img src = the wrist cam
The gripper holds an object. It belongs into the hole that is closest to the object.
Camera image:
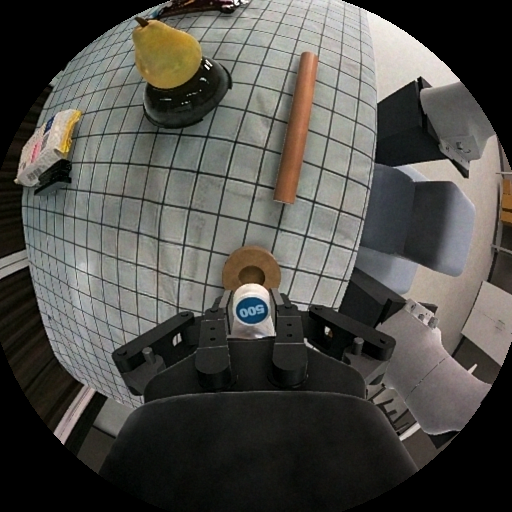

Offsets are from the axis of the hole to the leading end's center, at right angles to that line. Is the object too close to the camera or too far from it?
Too close

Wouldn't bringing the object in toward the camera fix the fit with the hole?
No

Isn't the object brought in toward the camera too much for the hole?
Yes
